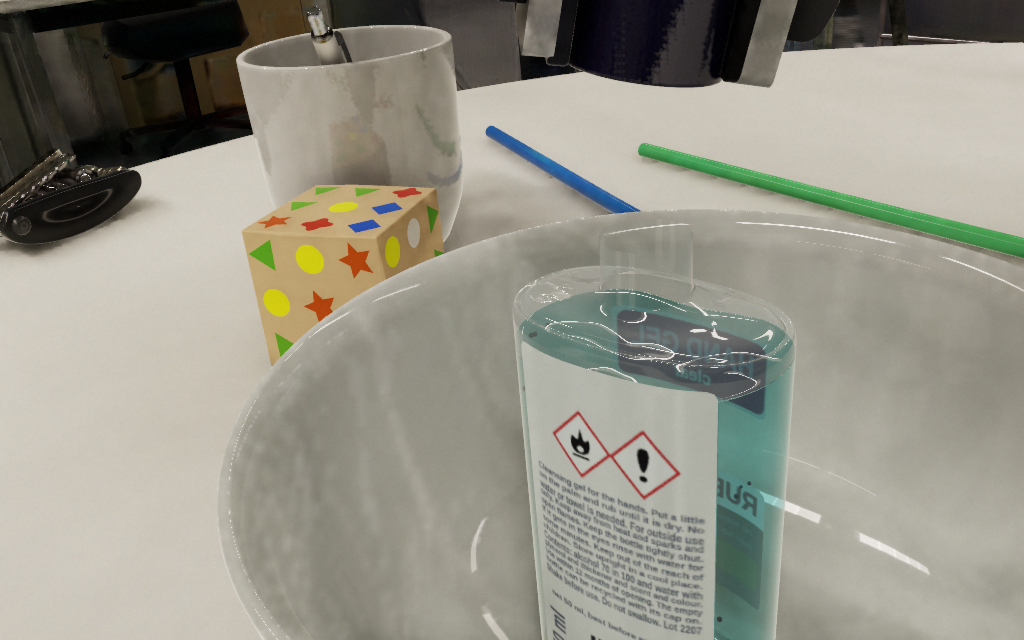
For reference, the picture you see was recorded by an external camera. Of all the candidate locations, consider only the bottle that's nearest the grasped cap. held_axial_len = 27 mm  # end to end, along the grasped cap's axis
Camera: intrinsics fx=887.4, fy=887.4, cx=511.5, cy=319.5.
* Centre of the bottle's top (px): [645, 288]
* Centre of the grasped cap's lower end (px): [641, 68]
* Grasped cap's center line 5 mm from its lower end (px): [647, 33]
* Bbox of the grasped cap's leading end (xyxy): [561, 50, 722, 88]
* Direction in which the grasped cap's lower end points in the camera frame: [-0.10, 0.88, 0.46]
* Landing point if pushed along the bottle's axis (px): [645, 286]
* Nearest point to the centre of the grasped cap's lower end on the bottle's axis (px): [641, 68]
